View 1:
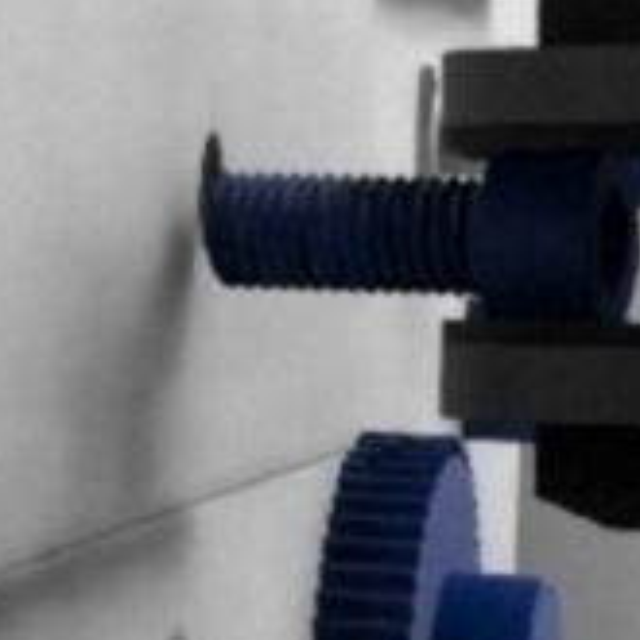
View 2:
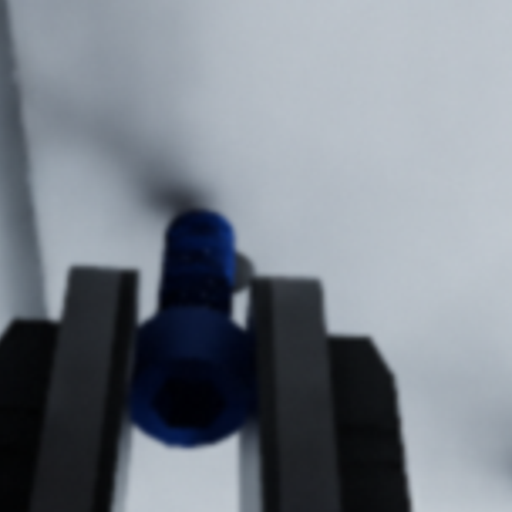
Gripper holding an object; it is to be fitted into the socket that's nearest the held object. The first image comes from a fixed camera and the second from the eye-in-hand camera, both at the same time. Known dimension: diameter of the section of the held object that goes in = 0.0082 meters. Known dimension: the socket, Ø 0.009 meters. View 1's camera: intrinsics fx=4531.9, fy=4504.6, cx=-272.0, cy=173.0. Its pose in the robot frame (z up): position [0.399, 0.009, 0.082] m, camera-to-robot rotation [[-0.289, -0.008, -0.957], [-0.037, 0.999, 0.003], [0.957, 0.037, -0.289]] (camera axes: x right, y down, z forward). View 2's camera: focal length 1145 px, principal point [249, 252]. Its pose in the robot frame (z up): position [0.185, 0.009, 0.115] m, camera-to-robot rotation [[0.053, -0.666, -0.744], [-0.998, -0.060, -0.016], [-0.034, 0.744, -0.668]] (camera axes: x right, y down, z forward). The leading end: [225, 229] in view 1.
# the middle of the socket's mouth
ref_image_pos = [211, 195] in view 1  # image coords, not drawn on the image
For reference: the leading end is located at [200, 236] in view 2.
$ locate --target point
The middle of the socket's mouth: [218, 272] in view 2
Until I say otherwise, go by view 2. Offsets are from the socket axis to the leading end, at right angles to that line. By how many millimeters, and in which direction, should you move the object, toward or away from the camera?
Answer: 9.6 mm away from the camera

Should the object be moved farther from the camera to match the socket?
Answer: Yes

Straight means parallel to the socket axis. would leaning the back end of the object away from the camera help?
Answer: yes

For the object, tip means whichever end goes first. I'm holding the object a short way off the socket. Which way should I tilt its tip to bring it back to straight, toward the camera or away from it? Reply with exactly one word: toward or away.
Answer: toward

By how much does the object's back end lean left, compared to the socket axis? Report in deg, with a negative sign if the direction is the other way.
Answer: -1
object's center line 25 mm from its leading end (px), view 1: [572, 239]
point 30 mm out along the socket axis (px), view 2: [204, 480]
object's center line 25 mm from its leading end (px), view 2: [189, 384]
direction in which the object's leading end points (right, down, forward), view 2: [0.01, -0.61, 0.79]
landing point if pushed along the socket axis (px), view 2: [201, 218]
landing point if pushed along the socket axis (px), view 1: [184, 228]

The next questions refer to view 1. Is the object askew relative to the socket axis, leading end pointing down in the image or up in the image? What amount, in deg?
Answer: down, 1°

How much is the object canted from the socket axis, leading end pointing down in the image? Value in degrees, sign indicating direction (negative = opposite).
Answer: 1
